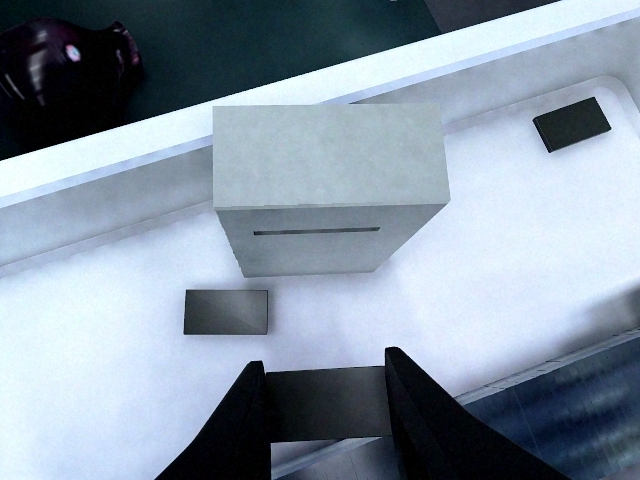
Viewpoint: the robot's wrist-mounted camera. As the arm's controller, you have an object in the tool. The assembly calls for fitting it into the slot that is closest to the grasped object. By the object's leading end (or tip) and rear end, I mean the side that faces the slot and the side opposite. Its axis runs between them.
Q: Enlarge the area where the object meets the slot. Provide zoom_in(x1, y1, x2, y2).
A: zoom_in(150, 140, 490, 480)
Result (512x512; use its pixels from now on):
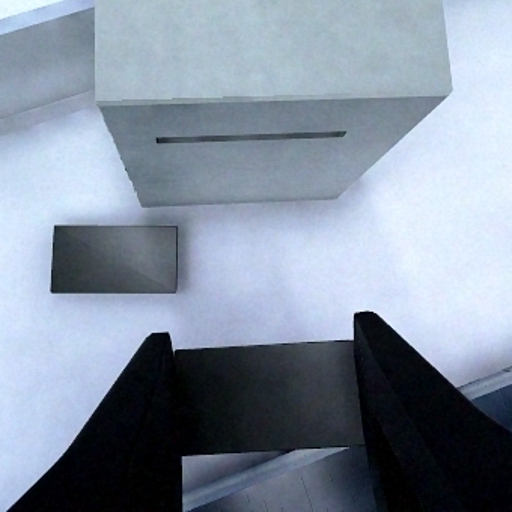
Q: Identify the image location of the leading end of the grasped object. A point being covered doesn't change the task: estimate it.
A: (265, 344)
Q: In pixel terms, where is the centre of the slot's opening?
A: (251, 137)
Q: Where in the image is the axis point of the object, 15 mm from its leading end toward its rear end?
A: (271, 448)
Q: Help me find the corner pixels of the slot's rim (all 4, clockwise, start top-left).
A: (155, 137), (347, 131), (342, 137), (156, 143)
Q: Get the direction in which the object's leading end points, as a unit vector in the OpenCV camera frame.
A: [-0.06, -0.97, 0.24]
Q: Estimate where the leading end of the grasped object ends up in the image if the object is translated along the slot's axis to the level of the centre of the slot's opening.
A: (254, 146)
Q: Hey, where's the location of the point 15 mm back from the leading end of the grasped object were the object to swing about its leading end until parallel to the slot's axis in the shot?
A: (271, 448)
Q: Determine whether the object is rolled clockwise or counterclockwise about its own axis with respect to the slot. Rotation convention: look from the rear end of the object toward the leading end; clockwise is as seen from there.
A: counterclockwise
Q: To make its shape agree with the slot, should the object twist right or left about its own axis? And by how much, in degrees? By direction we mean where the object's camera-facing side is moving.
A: right, 5.4 deg
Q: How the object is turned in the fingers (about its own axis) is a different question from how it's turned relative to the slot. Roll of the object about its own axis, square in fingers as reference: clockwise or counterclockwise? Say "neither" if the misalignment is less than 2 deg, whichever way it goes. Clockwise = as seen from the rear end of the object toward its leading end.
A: neither
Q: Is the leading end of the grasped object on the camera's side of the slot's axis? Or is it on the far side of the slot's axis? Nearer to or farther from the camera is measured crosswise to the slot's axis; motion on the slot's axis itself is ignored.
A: far side
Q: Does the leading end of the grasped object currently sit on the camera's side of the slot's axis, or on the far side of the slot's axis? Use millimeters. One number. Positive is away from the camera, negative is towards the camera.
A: 6
